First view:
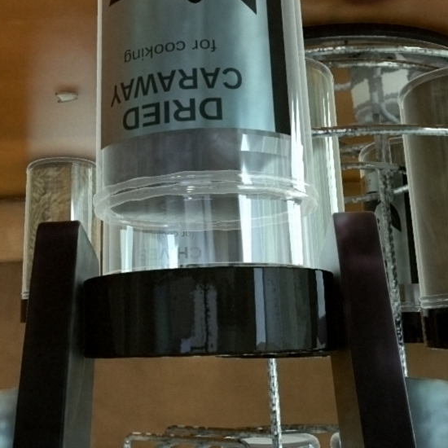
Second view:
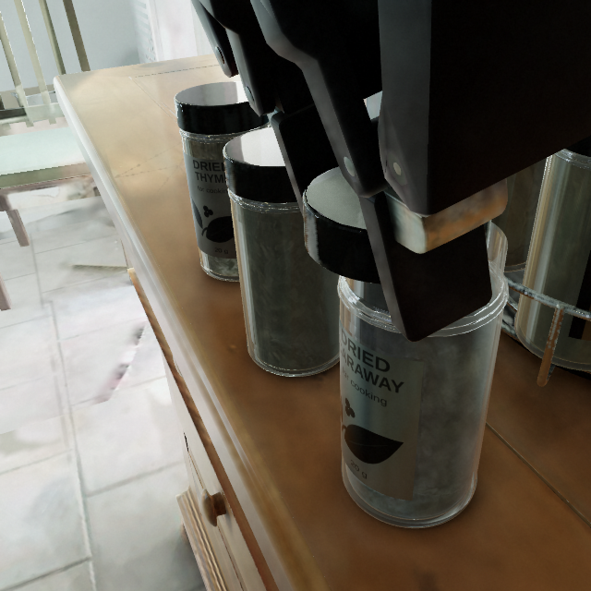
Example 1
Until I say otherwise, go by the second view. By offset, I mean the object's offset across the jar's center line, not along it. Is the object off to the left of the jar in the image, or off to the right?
It's off to the left.
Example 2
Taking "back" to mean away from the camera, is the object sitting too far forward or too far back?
too far forward
